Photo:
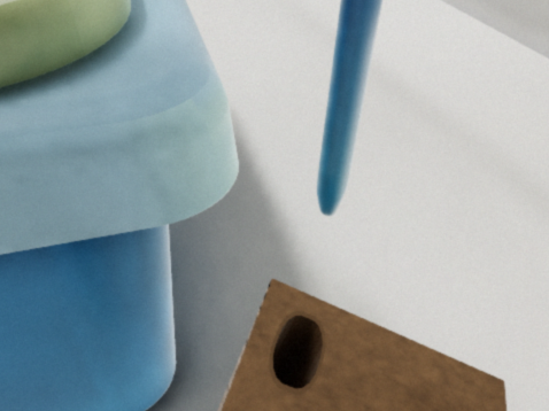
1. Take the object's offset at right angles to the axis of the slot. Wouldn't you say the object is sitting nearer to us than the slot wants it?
No
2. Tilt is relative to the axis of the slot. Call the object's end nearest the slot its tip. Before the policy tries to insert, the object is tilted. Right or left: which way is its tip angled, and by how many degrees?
Right, 13 degrees
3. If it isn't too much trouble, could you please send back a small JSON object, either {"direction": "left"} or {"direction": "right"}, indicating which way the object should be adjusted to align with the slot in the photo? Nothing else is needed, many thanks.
{"direction": "right"}
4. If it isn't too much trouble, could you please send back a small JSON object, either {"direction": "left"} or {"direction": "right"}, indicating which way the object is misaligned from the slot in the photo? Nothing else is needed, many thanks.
{"direction": "left"}
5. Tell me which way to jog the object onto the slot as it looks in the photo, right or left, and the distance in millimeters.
Right, 5.1 millimeters
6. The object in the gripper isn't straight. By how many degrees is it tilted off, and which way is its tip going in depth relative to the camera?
8°, tip away from the camera
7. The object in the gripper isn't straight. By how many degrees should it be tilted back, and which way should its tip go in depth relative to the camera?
8°, tip toward the camera
